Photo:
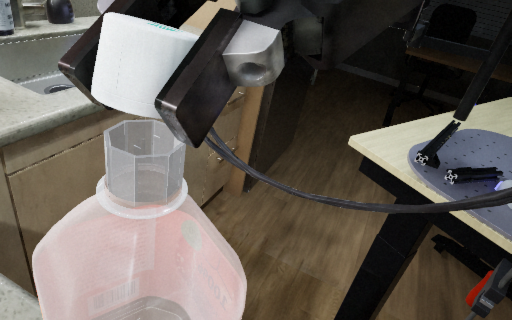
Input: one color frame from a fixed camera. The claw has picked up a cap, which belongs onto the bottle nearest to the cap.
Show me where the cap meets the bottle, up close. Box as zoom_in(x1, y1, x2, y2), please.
zoom_in(70, 0, 250, 180)
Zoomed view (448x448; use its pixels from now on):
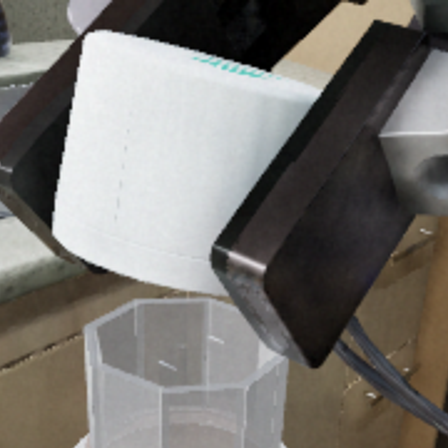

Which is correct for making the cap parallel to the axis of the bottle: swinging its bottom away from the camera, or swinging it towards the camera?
away

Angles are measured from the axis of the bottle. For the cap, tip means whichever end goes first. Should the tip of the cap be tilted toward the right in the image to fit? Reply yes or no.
yes

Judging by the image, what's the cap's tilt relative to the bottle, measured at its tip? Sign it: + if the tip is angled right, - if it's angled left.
-7°

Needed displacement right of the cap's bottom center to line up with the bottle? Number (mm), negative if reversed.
-0.3
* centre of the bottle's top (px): (187, 340)
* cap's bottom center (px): (192, 254)
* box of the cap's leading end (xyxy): [52, 215, 316, 299]
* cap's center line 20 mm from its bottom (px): (217, 95)
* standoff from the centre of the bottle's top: 12.8 mm
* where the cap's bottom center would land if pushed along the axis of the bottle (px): (189, 340)
